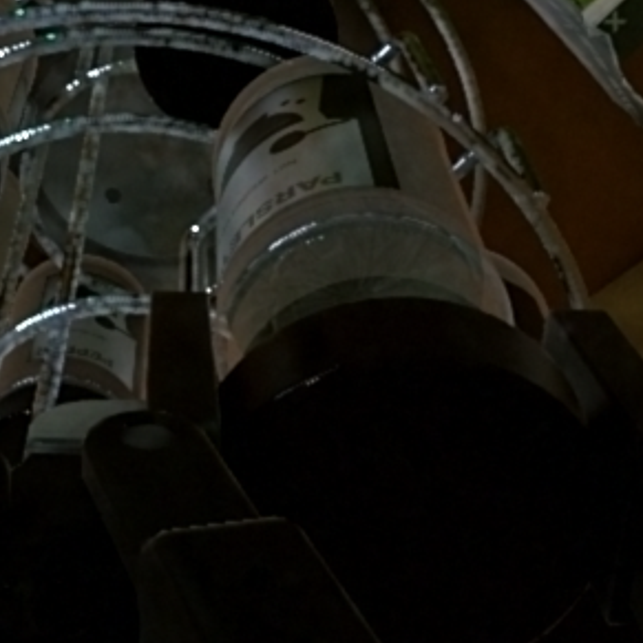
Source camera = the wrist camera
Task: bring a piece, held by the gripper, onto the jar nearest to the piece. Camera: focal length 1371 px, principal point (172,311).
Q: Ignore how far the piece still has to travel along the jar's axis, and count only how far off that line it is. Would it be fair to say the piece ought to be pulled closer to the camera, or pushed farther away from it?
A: pushed
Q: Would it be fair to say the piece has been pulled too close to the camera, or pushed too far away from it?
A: pulled
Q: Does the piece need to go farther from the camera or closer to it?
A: Farther from the camera, by 11.4 mm.
